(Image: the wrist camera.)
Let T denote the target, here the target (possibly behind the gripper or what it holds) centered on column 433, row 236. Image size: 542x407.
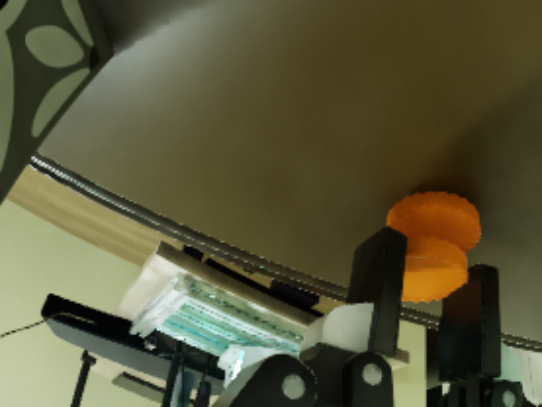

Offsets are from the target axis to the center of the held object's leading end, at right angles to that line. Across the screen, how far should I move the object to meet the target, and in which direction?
5.3 mm to the right
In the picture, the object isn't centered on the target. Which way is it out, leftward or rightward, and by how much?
Leftward, 5.3 mm
